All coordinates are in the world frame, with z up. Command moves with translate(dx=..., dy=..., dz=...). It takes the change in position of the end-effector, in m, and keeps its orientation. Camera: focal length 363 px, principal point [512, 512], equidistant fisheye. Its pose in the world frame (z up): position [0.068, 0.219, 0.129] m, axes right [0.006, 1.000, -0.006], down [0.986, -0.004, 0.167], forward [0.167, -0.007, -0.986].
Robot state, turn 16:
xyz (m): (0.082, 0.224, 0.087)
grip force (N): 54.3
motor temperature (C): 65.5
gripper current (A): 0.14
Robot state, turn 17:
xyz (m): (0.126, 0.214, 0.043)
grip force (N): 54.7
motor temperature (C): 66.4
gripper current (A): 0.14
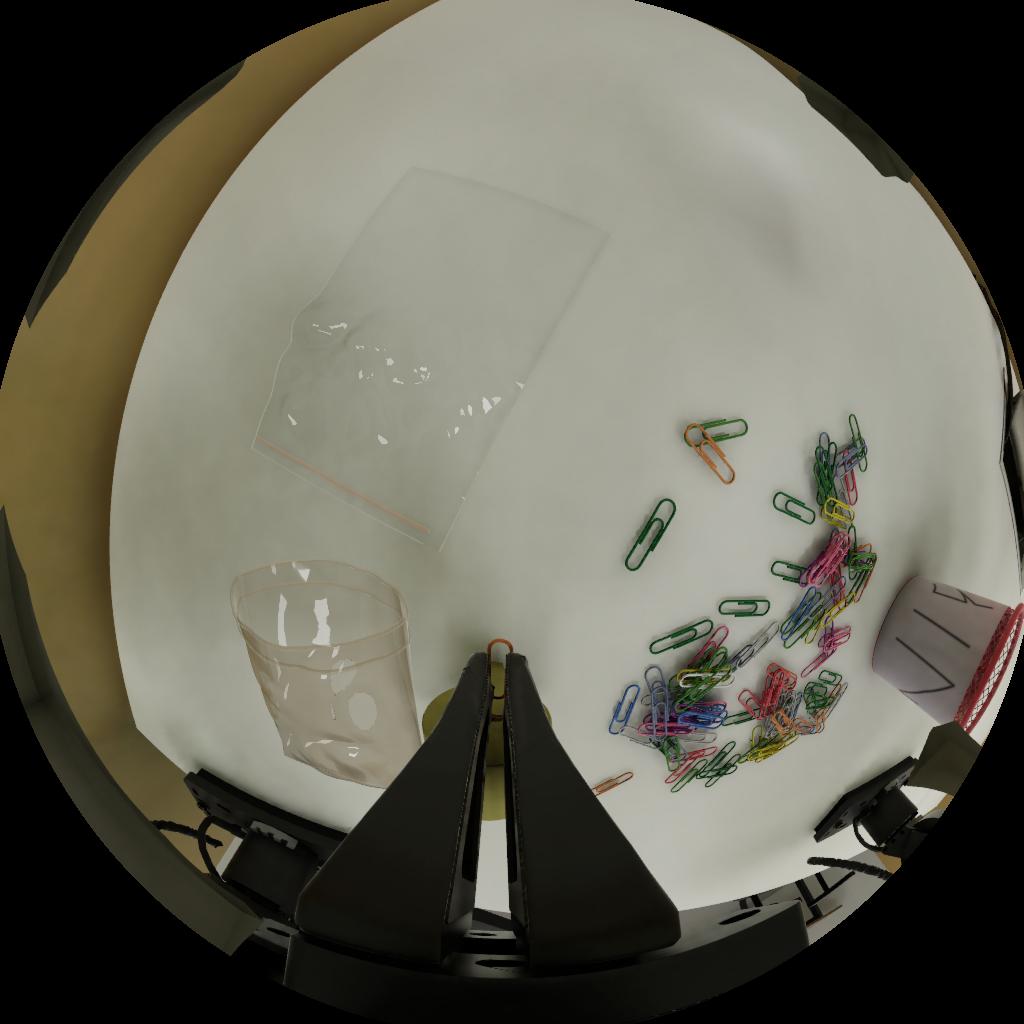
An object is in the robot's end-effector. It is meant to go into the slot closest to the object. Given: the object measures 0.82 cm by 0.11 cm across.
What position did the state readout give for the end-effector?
(0.126, 0.214, 0.043)

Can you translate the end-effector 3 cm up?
translate(dx=0.000, dy=0.000, dz=0.030)

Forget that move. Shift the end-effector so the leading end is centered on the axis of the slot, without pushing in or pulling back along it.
translate(dx=0.000, dy=-0.003, dz=-0.005)

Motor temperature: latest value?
66.4 C

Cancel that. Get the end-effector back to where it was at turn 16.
translate(dx=-0.044, dy=0.010, dz=0.044)
